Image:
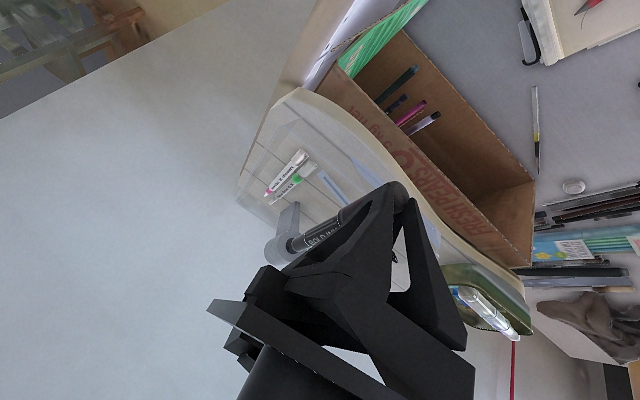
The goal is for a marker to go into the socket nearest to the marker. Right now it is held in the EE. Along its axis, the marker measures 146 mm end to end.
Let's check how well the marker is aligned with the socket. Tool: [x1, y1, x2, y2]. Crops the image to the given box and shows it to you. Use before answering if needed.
[240, 200, 340, 300]
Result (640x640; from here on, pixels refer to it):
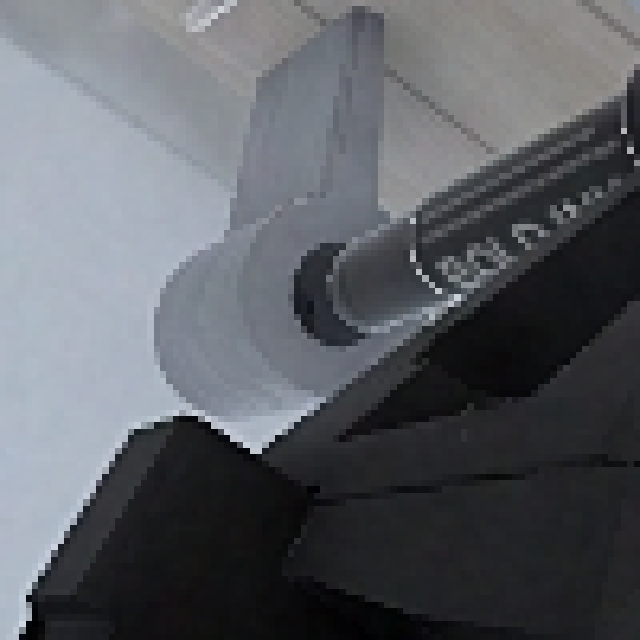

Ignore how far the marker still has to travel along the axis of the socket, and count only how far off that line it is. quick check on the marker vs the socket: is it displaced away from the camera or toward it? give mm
toward the camera, 3.1 mm

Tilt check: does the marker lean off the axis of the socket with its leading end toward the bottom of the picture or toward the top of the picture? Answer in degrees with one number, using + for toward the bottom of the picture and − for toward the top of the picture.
3.2

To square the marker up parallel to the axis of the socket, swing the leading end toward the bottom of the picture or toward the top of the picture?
Up

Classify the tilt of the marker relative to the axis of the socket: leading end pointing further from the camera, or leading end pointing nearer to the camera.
Nearer
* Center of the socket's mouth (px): (338, 294)
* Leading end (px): (359, 289)
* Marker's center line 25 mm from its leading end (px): (429, 254)
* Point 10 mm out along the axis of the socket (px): (360, 286)
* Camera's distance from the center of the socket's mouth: 28.3 cm
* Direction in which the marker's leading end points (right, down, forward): [-0.51, 0.36, 0.79]

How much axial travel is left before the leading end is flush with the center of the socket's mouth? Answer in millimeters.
Hard to tell at this size: about 0 to 25 mm. A closer look would settle it.
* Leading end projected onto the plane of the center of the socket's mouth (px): (323, 302)
